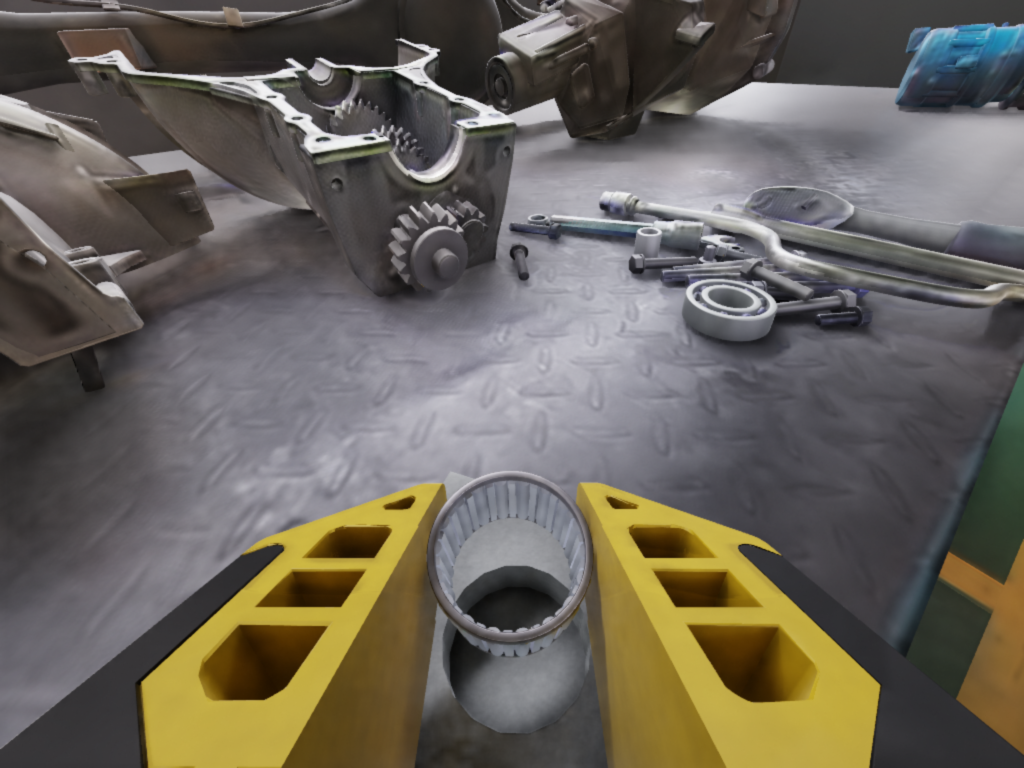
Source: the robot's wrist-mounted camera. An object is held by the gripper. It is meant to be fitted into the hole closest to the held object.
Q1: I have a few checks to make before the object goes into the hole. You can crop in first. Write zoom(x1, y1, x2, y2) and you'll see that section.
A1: zoom(320, 368, 720, 768)
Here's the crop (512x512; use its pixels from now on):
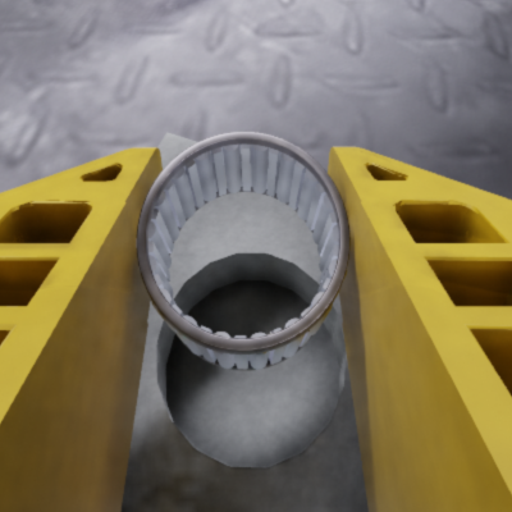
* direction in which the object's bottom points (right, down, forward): [0.02, 0.64, 0.77]
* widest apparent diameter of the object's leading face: 186 px
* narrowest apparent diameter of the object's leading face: 172 px
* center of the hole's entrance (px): (250, 345)
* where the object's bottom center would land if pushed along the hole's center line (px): (247, 304)
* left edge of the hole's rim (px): (155, 354)
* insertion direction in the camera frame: [0.03, 0.76, 0.65]
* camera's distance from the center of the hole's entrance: 11.8 cm
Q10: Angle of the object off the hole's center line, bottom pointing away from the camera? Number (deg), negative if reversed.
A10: 10
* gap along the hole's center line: 16.2 mm
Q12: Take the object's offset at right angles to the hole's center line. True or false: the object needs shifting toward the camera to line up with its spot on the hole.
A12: True
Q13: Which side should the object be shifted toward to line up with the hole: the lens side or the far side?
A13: the lens side
